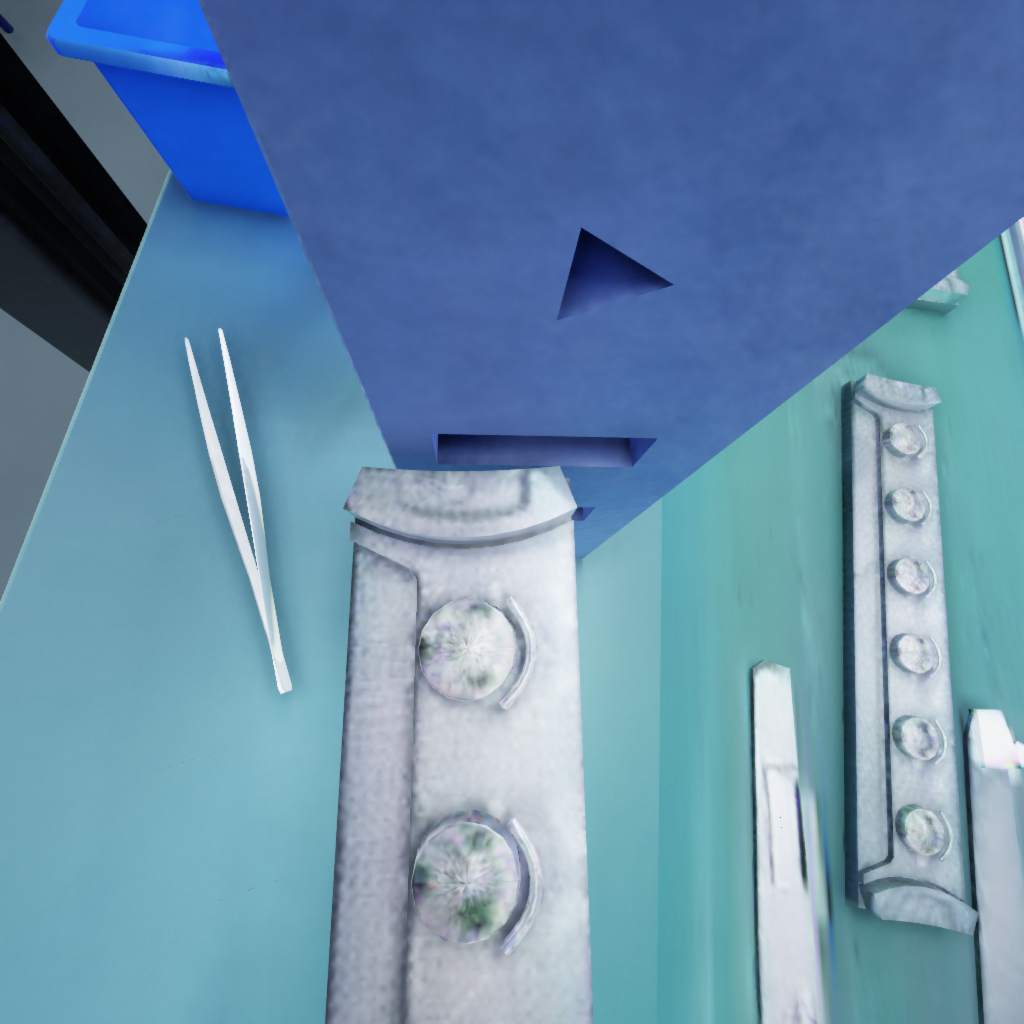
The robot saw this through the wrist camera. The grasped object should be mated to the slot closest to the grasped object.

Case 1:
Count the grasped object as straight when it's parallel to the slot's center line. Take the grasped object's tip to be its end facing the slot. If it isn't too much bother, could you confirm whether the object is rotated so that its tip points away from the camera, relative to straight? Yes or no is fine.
No

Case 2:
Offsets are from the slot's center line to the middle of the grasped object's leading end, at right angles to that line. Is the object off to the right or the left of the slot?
It's off to the left.

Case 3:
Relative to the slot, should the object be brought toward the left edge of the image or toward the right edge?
It should be brought toward the right edge.

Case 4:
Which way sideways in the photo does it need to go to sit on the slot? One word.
right

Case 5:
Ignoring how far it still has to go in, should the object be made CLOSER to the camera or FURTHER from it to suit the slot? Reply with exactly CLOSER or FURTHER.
FURTHER
